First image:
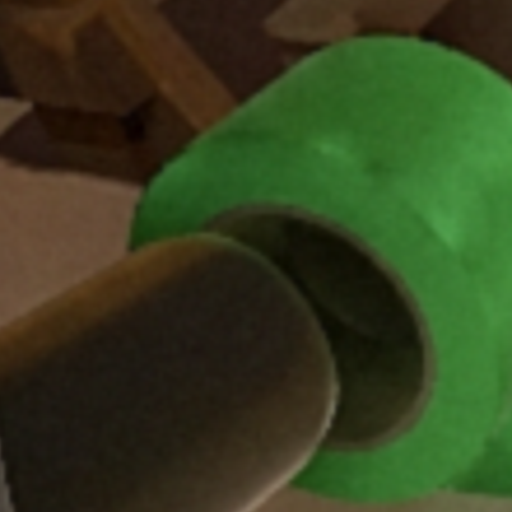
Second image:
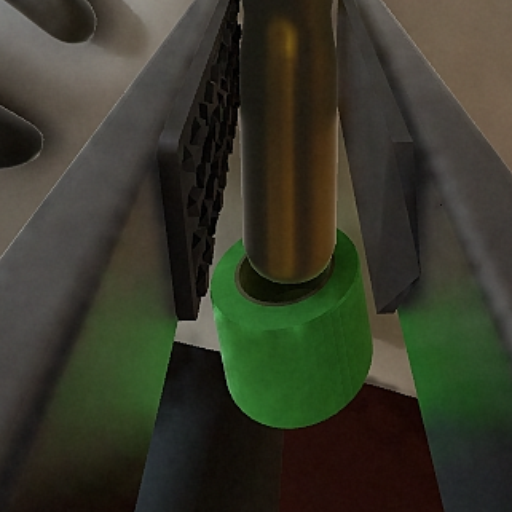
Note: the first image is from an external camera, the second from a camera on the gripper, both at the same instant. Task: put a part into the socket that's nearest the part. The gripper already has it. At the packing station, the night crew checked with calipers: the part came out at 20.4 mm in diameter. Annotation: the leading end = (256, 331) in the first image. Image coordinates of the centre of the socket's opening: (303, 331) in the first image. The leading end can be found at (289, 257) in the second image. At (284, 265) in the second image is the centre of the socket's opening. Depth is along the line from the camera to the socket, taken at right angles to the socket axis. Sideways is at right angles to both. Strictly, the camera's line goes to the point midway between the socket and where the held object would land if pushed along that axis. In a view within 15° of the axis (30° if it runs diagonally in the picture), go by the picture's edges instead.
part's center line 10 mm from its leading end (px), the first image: (165, 395)
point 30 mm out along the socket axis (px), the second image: (262, 138)
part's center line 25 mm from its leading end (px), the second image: (288, 152)
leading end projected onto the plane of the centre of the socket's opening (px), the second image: (291, 270)
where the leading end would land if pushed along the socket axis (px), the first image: (277, 311)
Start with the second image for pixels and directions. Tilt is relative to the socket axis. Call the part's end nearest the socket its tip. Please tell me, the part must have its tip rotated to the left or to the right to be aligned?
To the right.
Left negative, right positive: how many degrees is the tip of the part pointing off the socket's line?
-8.1°
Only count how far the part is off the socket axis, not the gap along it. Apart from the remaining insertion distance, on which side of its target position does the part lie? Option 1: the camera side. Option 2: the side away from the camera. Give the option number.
1
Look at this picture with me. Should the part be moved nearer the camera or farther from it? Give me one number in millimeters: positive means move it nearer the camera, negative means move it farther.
-2.2 mm
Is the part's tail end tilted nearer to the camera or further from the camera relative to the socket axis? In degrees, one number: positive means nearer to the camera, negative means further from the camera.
5.2
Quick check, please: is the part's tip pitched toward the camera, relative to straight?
No
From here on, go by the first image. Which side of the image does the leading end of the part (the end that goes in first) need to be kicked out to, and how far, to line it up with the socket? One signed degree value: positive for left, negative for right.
8.0°
